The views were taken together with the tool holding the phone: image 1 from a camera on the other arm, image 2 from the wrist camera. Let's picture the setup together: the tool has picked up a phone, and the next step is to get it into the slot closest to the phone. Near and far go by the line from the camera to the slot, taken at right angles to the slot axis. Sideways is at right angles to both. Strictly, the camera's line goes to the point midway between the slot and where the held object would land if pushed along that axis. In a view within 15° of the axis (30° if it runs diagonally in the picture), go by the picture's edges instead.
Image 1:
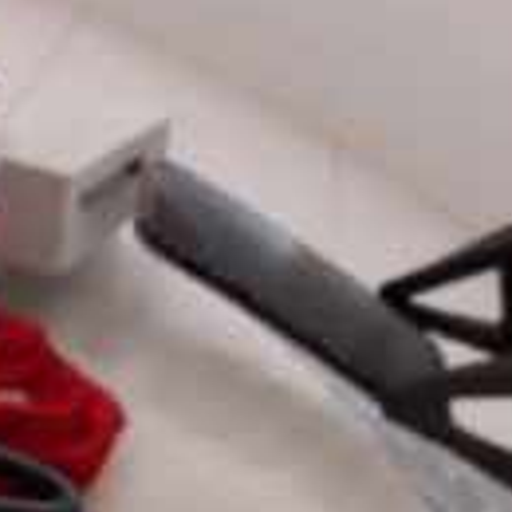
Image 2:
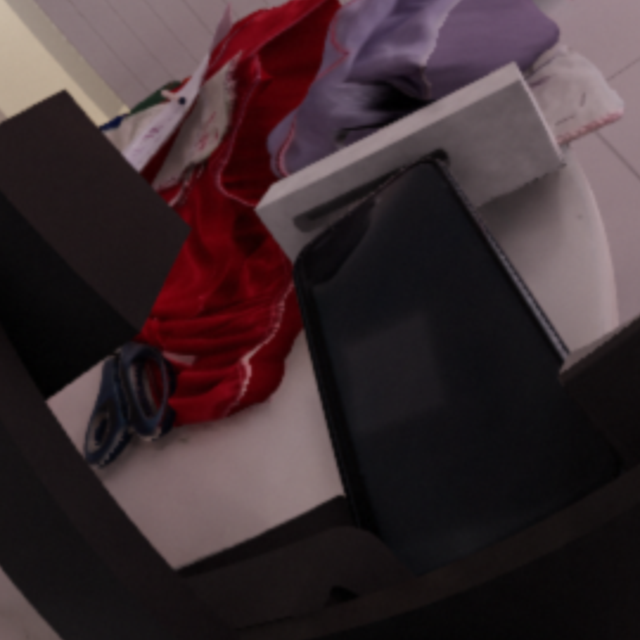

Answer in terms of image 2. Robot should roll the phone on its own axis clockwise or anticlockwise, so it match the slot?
clockwise
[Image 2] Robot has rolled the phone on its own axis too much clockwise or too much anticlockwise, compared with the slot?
anticlockwise
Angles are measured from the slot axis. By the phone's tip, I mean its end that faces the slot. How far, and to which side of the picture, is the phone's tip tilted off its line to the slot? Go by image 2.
26° to the left
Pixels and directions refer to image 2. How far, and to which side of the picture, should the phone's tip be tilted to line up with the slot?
26° to the right
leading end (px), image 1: (140, 193)
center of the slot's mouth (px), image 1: (111, 184)
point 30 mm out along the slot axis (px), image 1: (178, 206)
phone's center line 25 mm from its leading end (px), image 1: (192, 223)
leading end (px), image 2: (361, 207)
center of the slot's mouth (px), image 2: (367, 194)
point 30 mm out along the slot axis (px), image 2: (355, 227)
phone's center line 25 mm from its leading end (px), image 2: (376, 244)
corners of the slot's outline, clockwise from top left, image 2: (290, 218), (442, 146), (454, 166), (302, 235)
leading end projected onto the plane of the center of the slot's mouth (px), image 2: (366, 194)
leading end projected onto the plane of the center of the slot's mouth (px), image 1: (111, 183)
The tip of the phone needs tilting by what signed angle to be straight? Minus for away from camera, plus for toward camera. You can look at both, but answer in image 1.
-22°
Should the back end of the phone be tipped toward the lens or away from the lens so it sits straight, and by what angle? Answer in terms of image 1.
Toward the lens, 22°
